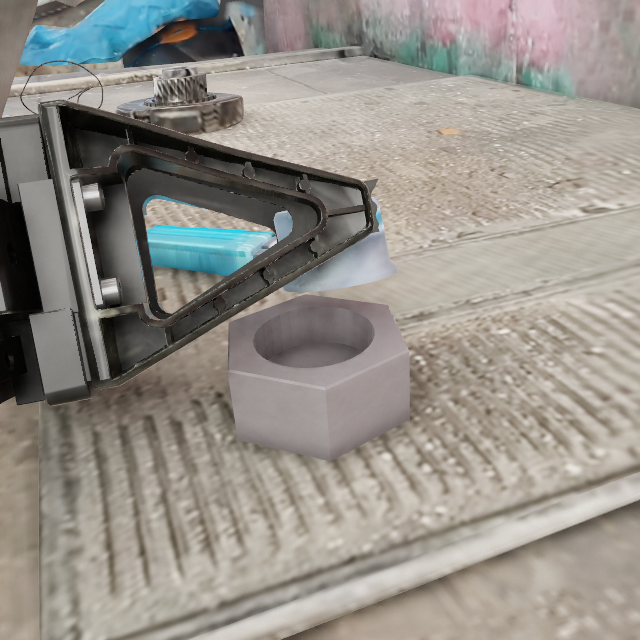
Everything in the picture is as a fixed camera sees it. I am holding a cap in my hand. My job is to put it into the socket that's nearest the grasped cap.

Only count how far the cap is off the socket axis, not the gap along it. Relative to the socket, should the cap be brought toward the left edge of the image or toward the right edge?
It should be brought toward the left edge.
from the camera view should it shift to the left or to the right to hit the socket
to the left
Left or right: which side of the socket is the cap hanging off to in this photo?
right
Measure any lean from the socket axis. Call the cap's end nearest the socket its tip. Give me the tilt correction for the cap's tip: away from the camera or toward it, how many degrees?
Away from the camera, 16°
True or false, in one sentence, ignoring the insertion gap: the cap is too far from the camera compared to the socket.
True, it is too far from the camera.
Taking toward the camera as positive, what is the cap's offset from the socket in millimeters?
-6.7 mm
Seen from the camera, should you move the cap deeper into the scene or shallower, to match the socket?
Shallower
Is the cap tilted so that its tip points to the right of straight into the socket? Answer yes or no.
yes
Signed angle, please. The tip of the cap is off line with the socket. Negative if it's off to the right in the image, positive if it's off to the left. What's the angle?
-5°
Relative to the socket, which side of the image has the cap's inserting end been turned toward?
Right
